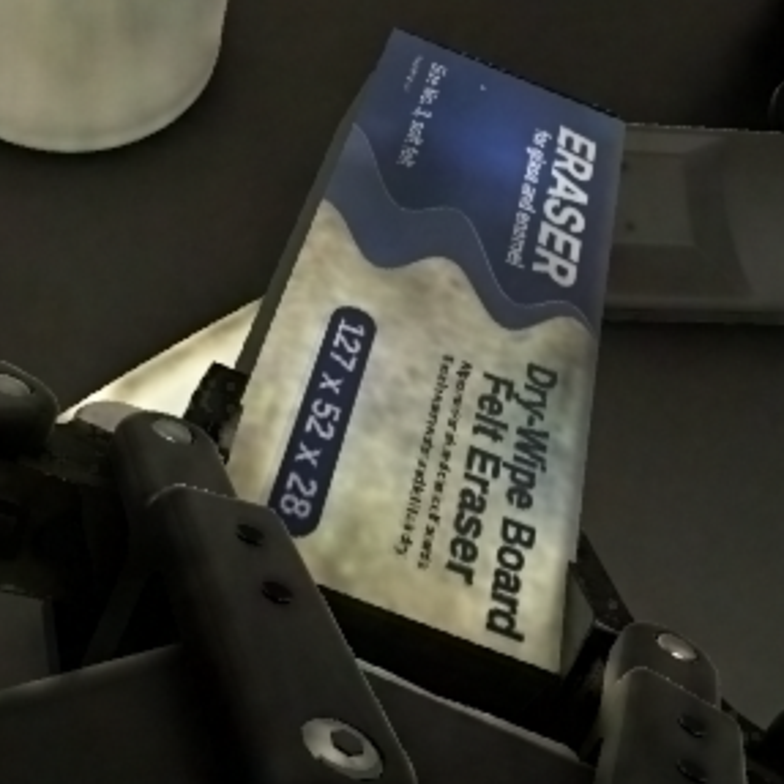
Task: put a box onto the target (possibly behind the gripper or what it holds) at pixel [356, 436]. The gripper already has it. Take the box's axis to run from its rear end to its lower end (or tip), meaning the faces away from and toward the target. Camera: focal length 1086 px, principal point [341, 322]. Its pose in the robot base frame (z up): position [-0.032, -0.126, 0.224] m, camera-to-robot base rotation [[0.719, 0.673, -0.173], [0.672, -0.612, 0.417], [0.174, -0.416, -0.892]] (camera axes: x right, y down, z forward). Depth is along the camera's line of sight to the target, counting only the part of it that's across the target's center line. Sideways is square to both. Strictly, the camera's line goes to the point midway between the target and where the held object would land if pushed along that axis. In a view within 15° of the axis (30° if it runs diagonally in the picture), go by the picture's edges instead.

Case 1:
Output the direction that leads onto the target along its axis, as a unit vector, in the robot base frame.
[0.00, 0.00, -1.00]
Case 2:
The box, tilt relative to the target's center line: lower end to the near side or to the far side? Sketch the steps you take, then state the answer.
If it were straight, the box would be seen about 25° from end-on
It's seen about 42° from end-on
Its rear end leans 42 - 25 = 17° to the far side, so its lower end points to the near side
=> Near side
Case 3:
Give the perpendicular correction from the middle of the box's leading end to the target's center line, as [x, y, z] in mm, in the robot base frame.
[0.2, -0.4, 0.0]
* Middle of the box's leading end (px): [391, 376]
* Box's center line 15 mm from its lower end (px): [418, 325]
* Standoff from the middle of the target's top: 33.1 mm
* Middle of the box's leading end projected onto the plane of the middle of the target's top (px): [357, 434]
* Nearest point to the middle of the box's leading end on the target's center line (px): [390, 378]
